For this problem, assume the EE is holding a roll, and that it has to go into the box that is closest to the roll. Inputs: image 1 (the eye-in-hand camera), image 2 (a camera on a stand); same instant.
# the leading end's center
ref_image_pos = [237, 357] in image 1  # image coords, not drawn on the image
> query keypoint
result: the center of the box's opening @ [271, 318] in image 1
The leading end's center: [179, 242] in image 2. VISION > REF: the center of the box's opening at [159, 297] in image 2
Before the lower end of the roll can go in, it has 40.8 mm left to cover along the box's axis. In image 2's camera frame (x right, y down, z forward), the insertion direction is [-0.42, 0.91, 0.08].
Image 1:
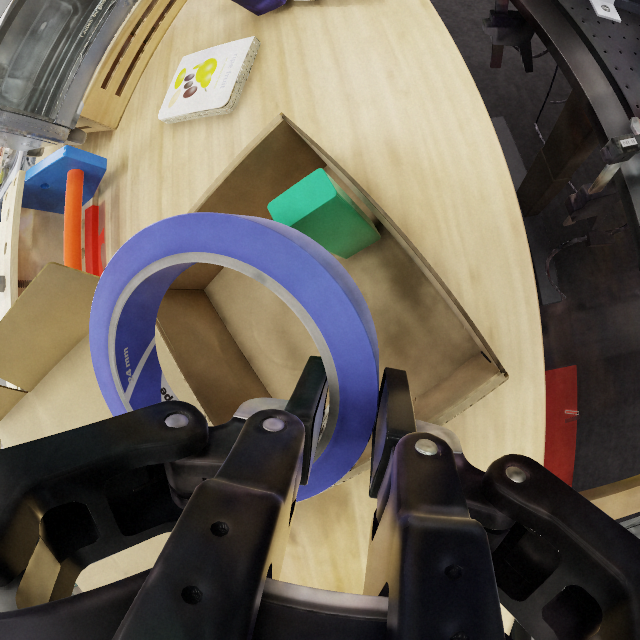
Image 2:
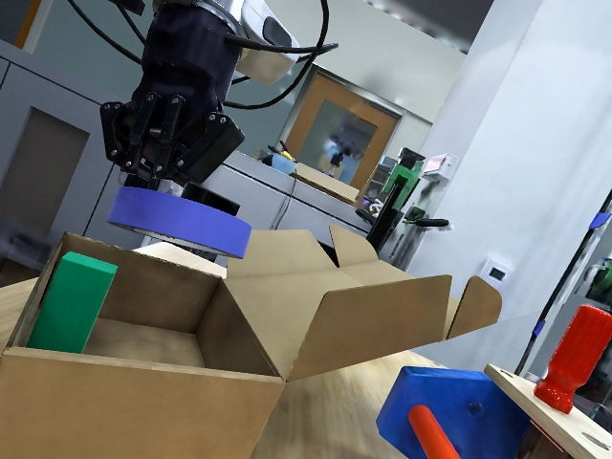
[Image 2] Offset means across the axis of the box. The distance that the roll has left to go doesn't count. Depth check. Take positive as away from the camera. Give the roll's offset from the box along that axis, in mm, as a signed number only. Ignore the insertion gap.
+15.1
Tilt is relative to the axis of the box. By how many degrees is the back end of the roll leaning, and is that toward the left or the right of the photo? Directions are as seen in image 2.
5.4°, toward the left.
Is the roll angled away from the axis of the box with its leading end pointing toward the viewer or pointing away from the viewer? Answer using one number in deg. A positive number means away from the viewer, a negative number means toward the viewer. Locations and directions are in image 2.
-16.9
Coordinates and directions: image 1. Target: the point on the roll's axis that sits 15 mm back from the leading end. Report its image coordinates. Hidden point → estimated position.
[220, 374]
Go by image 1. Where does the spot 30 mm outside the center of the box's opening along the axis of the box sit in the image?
[234, 322]
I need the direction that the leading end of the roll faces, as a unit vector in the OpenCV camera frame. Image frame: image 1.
[0.16, -0.27, 0.95]
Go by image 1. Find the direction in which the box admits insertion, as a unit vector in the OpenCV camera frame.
[0.37, -0.05, 0.93]
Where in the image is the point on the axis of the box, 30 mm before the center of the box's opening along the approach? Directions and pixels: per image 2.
[174, 261]
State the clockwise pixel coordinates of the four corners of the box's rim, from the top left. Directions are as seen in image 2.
[63, 235], [221, 277], [282, 377], [8, 345]
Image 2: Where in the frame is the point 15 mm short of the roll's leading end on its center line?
[184, 223]
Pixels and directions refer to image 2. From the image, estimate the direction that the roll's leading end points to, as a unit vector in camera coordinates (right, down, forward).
[-0.24, 0.95, -0.17]
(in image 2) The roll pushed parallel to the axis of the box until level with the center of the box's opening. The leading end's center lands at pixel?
[158, 289]
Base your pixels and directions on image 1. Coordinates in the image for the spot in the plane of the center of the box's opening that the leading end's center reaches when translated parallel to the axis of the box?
[287, 345]
